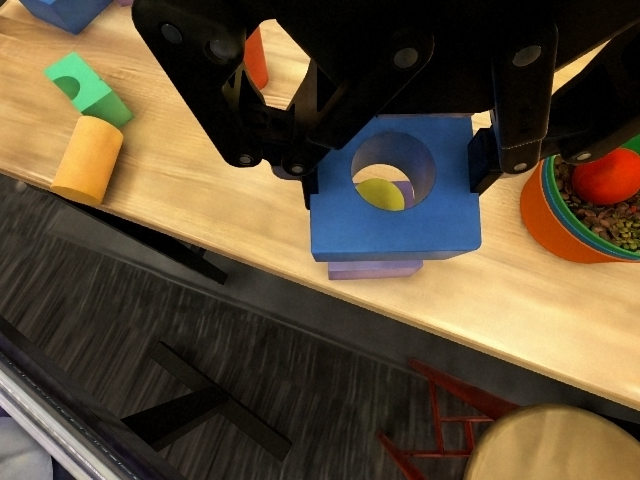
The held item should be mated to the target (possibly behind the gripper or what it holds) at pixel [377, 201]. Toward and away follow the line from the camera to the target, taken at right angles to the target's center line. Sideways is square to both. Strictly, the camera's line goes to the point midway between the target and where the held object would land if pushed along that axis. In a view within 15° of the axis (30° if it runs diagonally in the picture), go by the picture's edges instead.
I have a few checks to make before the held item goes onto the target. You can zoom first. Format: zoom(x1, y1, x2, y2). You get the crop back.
zoom(280, 90, 490, 300)
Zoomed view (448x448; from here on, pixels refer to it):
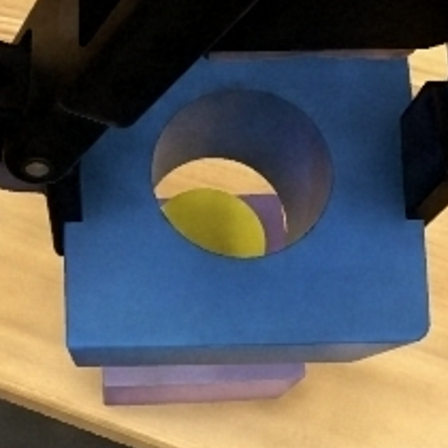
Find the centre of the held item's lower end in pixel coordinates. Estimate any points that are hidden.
[212, 224]
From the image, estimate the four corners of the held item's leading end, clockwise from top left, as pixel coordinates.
[71, 97], [343, 89], [366, 362], [74, 367]
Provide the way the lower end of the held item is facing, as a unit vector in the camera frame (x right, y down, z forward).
[0.03, 0.16, 0.99]
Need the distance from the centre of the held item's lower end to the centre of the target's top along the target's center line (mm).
39.1
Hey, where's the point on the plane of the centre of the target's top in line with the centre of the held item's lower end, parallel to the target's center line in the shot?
[194, 278]
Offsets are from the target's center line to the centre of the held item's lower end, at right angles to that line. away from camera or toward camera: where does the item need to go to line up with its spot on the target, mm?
away from camera, 15.5 mm
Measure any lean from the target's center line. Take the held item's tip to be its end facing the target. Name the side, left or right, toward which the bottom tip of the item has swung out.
left
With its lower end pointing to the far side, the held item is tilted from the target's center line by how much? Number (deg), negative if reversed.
9
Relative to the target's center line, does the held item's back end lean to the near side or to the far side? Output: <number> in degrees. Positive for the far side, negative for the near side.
-9
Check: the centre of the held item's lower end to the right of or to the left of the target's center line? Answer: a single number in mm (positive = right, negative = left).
-0.2
